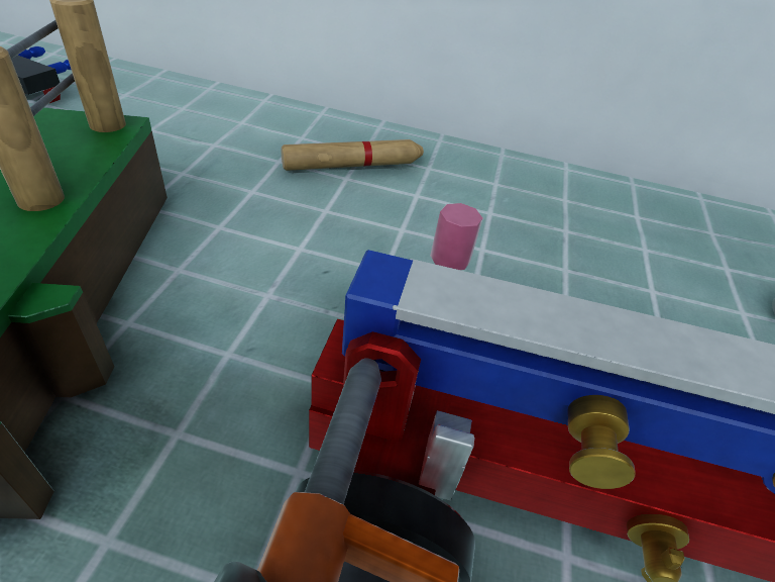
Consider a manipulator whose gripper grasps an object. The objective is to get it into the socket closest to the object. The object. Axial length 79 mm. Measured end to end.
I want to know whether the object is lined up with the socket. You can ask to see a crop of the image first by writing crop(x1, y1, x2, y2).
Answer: crop(240, 280, 420, 460)
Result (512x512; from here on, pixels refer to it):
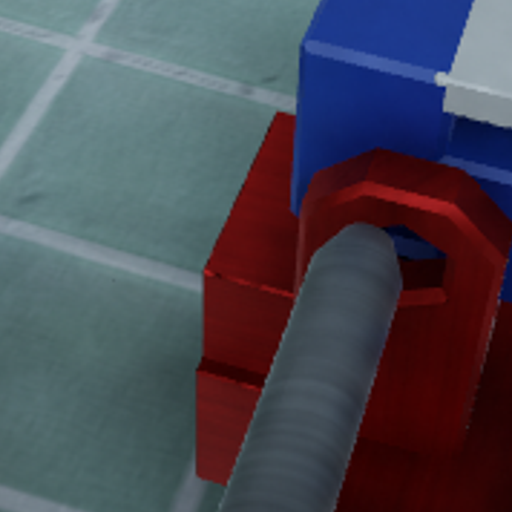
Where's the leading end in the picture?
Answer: [368, 239]
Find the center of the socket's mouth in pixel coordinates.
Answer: [396, 267]
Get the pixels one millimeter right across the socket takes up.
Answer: 11.1
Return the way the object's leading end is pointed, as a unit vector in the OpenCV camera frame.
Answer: [0.23, -0.64, 0.74]
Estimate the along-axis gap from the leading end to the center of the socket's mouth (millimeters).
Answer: 2.6 mm
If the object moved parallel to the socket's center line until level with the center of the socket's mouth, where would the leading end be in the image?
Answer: [376, 217]
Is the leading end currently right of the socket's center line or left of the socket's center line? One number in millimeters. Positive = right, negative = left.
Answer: -3.2
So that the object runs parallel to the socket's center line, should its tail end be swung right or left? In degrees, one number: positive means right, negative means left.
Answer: -1
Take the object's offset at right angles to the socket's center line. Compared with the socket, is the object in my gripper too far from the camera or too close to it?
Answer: It's too close to the camera.
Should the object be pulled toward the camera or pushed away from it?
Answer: pushed
